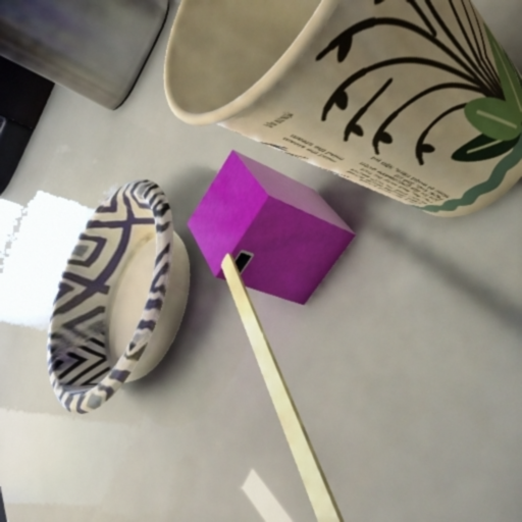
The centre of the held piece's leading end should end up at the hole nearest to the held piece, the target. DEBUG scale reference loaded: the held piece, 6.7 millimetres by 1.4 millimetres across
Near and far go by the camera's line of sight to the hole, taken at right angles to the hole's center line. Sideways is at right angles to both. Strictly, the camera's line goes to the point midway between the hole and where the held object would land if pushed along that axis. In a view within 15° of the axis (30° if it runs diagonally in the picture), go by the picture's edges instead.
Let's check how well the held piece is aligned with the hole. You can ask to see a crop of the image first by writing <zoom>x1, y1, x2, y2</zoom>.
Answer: <zoom>160, 200, 270, 310</zoom>
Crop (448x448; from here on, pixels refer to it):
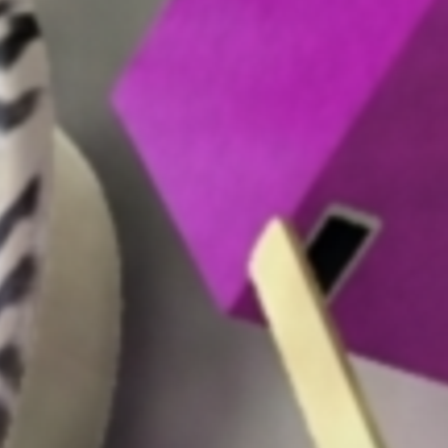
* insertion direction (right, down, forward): [-0.36, -0.56, 0.74]
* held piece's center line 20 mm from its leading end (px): [310, 348]
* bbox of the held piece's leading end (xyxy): [246, 209, 287, 266]
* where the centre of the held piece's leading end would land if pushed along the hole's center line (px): [257, 221]

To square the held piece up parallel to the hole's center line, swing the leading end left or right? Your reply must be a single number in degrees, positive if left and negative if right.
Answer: 4

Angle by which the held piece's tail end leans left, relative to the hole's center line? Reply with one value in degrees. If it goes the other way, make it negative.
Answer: 4
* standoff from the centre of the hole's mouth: 3 mm
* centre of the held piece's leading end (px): [267, 238]
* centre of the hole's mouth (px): [324, 262]

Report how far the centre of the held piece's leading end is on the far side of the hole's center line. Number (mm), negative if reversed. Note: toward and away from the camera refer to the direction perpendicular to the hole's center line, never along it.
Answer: -9

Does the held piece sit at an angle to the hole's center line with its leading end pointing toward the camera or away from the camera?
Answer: away
